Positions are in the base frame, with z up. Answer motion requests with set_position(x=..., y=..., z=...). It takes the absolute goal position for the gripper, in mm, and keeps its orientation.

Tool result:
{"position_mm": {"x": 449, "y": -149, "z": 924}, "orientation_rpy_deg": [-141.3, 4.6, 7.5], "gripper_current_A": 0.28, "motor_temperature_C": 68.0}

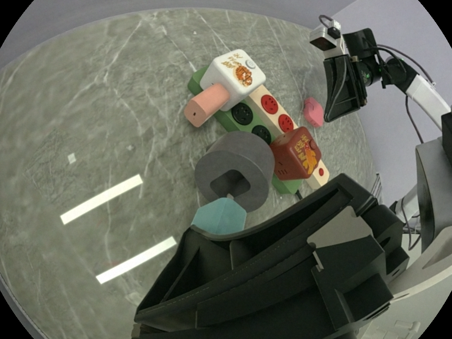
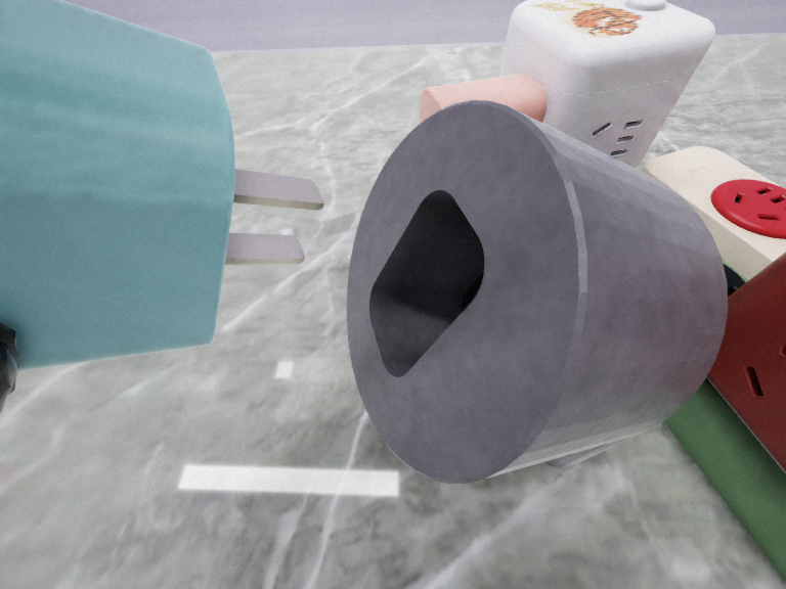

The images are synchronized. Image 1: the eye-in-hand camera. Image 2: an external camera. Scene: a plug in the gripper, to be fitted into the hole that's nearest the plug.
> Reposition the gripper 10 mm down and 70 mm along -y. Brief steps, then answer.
Now at {"x": 449, "y": -149, "z": 924}
Move by {"x": 0, "y": -70, "z": -10}
x: 449 + 0 = 449
y: -149 - 70 = -219
z: 924 - 10 = 914
=> set_position(x=449, y=-219, z=914)
